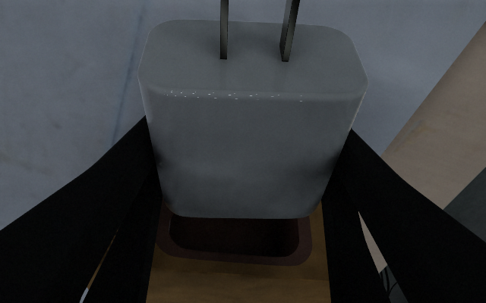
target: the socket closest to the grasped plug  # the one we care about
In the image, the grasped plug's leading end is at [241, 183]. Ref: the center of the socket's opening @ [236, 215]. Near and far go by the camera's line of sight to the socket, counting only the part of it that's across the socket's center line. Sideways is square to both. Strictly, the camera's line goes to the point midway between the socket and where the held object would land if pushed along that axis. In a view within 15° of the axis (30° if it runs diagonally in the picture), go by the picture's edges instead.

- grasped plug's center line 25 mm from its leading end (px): [246, 128]
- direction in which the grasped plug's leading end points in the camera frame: [-0.06, 0.65, 0.76]
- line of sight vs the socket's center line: 27°
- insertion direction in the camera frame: [-0.21, 0.57, 0.79]
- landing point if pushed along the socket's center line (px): [227, 218]
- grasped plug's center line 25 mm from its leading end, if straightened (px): [261, 135]
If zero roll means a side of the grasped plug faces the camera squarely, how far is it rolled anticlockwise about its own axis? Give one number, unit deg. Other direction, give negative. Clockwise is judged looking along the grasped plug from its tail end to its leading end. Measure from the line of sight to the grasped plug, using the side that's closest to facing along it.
+5
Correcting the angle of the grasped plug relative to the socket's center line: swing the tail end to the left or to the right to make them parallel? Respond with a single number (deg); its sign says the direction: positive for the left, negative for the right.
-10
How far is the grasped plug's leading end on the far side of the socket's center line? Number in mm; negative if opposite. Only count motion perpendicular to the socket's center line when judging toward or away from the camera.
-2.8
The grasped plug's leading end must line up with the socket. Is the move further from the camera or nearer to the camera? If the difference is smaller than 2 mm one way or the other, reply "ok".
further
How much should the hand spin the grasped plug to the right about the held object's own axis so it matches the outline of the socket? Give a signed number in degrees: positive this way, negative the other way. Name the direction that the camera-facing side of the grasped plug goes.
-1
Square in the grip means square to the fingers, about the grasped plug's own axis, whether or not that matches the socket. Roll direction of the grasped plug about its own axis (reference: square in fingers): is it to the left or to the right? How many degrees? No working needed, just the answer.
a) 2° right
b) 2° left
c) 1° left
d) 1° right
a
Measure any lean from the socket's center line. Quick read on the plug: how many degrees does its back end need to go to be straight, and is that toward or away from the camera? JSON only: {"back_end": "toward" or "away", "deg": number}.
{"back_end": "toward", "deg": 2}
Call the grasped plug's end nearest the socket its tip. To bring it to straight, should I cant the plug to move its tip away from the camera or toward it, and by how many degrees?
Tip away from the camera, 2°
